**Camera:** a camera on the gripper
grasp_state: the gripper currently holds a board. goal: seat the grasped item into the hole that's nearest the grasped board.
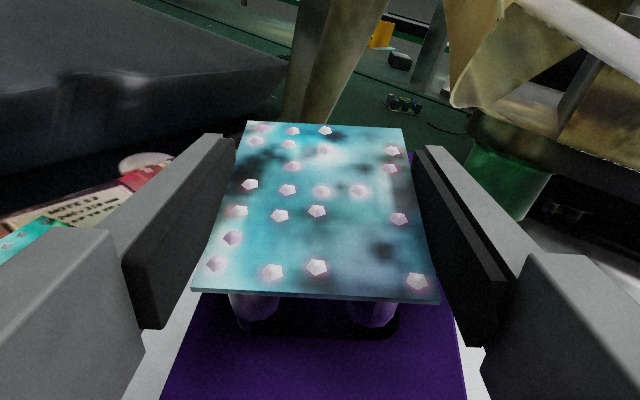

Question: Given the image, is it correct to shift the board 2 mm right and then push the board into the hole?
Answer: No. Swing the board's rear end 8 degrees left, pivoting on its leading end. Turn it 4 degrees clockwise, as seen from its rear end. Then make that move, and slide it straight in.
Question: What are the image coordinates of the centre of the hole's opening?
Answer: [325, 245]
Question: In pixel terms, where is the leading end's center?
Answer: [317, 237]
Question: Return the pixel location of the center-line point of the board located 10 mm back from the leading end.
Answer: [318, 210]
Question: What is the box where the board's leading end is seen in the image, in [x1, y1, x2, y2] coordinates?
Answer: [226, 173, 395, 333]
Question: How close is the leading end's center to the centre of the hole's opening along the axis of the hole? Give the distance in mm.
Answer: 3 mm
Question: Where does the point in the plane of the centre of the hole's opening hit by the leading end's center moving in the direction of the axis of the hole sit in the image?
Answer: [318, 245]
